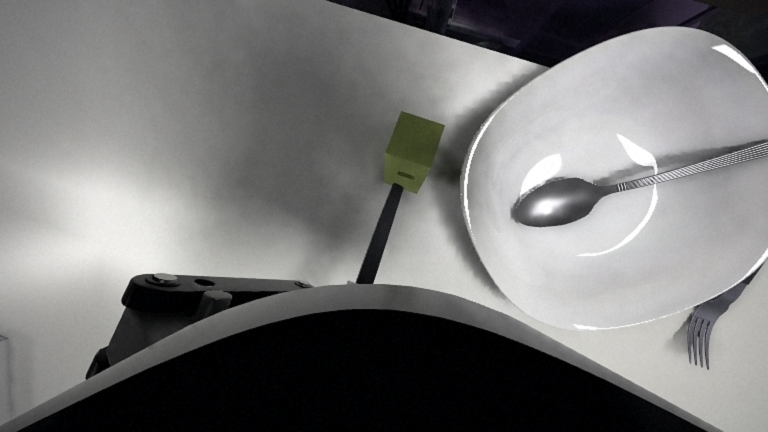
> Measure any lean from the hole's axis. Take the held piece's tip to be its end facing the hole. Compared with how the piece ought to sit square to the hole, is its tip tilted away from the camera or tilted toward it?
Away from the camera
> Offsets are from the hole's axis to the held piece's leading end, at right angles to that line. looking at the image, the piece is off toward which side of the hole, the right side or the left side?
the left side
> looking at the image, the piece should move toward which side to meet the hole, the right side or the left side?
the right side
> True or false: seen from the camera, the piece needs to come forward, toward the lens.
False
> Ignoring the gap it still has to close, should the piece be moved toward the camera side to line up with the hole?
No
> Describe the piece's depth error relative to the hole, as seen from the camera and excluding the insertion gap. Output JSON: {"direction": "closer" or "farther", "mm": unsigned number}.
{"direction": "closer", "mm": 5.6}
